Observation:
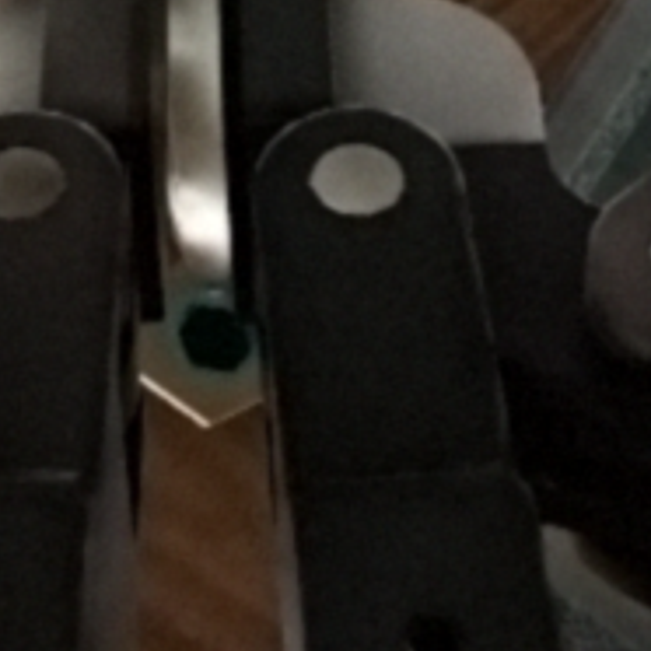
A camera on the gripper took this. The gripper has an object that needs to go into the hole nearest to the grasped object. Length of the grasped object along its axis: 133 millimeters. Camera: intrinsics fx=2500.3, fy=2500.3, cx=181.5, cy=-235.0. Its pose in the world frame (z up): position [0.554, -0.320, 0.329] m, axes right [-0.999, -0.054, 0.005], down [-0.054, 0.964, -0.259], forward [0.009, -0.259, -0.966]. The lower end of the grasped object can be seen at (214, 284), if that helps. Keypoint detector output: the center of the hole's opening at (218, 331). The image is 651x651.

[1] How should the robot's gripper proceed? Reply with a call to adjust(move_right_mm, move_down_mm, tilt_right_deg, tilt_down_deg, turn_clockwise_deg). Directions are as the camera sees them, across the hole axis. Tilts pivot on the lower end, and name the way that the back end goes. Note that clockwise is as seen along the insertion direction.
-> adjust(0.4, 5.0, 2, 14, 0)
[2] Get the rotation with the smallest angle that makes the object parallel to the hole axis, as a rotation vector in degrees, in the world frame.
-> [-14, -3, 0]
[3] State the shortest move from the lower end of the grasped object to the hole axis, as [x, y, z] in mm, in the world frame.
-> [-0.7, 5.0, 0.0]
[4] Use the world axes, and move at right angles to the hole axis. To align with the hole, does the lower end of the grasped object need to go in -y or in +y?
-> +y
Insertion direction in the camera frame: [0.00, 0.26, 0.97]
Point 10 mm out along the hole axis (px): (219, 327)
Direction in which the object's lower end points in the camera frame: [0.03, 0.48, 0.88]
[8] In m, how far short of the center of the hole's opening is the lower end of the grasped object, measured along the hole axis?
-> Hard to tell when looking along the axis: roughly 0.000 to 0.017 m. A side view would help.
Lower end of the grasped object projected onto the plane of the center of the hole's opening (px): (214, 285)
